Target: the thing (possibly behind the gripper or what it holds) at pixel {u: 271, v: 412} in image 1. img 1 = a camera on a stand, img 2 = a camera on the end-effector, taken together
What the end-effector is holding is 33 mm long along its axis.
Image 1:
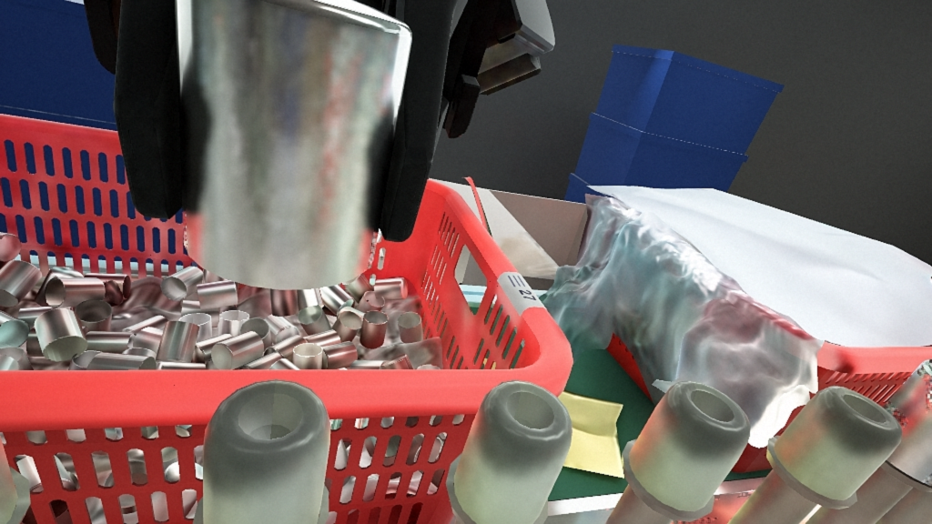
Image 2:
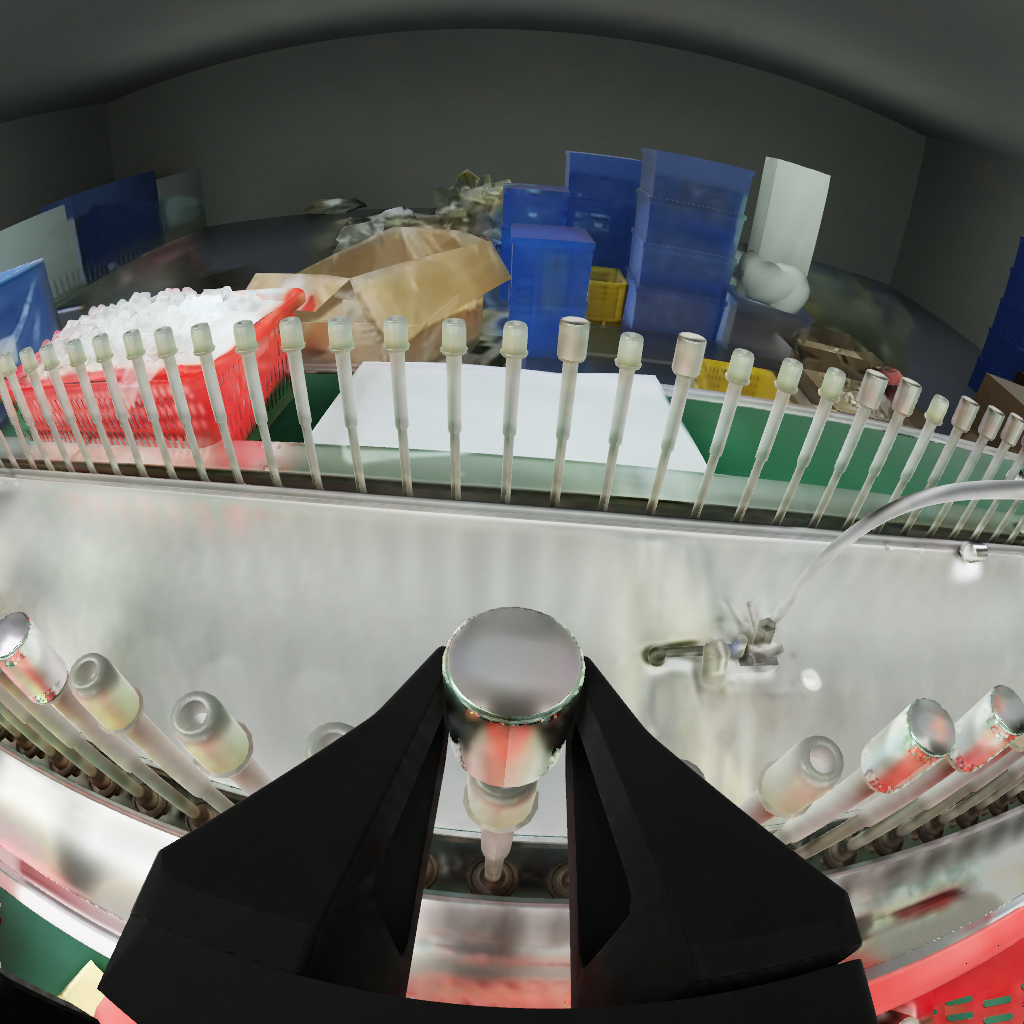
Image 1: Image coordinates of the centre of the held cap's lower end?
[286, 242]
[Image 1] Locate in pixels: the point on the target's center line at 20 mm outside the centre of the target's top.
[278, 315]
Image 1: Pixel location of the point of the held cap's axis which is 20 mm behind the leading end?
[297, 103]
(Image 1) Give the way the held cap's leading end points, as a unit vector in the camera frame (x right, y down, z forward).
[-0.24, 0.86, 0.44]
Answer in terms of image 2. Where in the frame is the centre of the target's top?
[503, 771]
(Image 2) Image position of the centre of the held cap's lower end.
[507, 735]
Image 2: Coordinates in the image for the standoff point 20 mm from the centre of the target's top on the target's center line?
[507, 745]
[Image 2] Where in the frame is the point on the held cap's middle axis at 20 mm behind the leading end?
[511, 692]
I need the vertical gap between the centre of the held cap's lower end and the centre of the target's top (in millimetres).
31
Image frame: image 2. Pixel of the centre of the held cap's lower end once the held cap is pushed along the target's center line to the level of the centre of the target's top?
[502, 778]
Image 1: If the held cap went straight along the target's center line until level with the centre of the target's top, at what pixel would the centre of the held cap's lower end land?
[275, 402]
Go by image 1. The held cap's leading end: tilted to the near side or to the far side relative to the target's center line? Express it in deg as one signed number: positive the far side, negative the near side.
2
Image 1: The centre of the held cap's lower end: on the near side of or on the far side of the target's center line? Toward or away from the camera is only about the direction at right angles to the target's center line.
Far side
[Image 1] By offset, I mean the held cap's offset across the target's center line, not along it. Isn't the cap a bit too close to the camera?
No
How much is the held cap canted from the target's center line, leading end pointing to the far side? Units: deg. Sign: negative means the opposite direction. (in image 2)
-2
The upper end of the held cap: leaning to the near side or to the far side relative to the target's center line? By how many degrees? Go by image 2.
2 degrees to the far side
